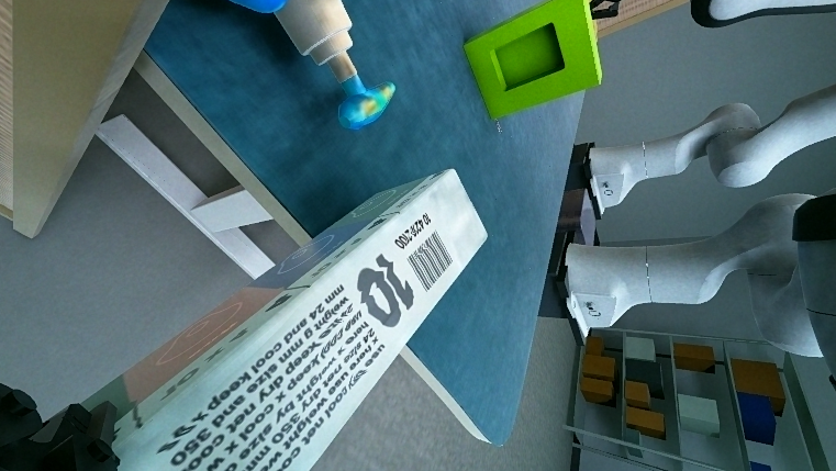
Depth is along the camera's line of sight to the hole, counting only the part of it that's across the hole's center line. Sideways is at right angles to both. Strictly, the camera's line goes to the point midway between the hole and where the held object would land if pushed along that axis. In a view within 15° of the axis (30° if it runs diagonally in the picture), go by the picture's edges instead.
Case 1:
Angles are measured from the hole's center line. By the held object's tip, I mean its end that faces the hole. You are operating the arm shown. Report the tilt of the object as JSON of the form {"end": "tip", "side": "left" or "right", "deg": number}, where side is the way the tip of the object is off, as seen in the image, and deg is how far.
{"end": "tip", "side": "right", "deg": 11}
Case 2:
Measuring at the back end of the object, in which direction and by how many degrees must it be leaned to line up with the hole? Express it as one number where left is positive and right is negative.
-11°
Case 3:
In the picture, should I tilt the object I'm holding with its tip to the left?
Yes
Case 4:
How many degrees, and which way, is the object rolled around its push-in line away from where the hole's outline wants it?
6° counterclockwise.
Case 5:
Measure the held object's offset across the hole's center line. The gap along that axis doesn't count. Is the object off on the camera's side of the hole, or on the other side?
the other side
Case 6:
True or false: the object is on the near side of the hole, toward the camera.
False
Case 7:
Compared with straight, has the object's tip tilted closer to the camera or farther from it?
Farther from the camera.
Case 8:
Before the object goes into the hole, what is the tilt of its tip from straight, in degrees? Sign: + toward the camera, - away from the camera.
-3°
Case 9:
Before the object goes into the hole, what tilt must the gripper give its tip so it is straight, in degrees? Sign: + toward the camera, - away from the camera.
+3°
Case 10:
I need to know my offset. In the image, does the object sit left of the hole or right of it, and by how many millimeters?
Left of it, 3 mm
